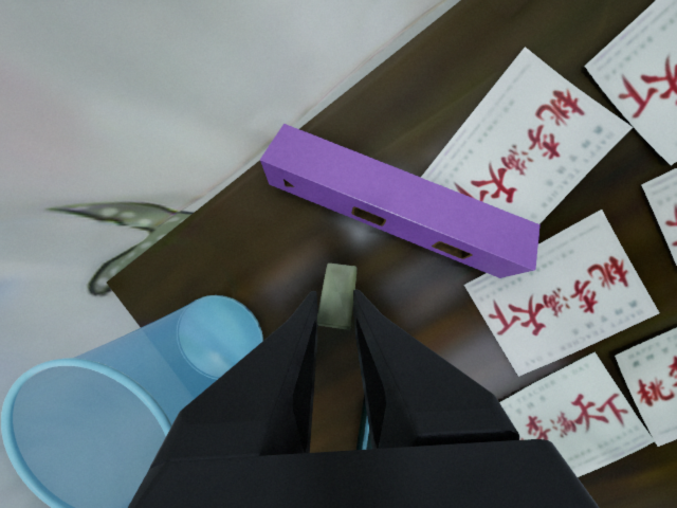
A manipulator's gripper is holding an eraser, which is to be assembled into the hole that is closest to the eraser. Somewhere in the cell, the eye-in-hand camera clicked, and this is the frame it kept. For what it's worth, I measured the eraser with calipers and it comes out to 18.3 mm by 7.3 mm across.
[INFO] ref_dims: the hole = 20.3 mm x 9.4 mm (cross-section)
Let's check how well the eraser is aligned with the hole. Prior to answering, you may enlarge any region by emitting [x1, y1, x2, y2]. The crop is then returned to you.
[280, 200, 440, 360]
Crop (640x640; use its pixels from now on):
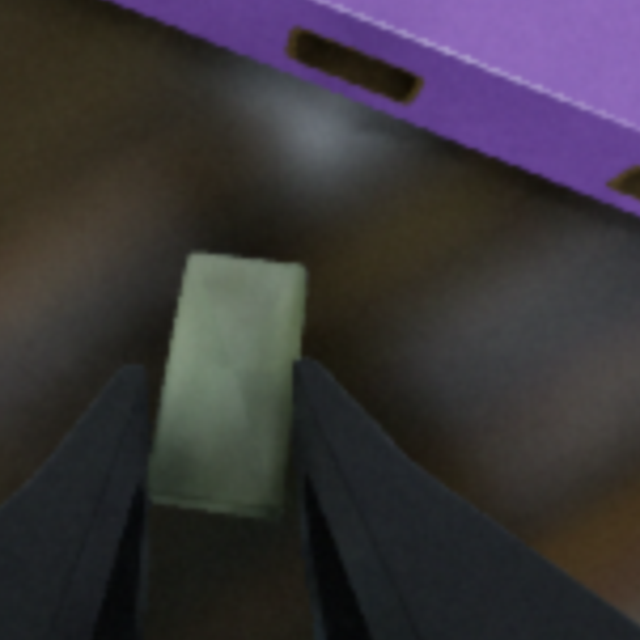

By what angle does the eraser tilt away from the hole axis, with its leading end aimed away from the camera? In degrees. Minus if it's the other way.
13

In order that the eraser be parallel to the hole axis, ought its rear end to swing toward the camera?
No
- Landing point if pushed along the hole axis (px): [328, 70]
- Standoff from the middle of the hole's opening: 36.6 mm

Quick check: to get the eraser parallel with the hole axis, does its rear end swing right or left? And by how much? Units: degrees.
Left, 13°

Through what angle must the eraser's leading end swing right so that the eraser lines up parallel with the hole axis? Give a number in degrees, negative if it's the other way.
13
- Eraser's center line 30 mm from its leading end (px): [219, 461]
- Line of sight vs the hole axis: 60°
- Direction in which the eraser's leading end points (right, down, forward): [0.14, -0.85, 0.51]

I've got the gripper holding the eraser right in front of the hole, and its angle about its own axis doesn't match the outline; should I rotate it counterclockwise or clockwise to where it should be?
Rotate it 9° clockwise.
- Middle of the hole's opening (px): [353, 67]

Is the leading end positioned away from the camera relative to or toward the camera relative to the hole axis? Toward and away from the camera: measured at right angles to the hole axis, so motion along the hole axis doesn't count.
Away

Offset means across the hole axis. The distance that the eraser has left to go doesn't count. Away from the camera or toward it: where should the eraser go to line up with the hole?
Toward it
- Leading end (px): [248, 266]
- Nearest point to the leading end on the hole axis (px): [271, 268]

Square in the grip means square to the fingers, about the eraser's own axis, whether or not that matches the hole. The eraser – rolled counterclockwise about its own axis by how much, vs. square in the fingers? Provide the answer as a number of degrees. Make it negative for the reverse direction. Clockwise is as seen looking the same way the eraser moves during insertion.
0
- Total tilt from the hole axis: 18°
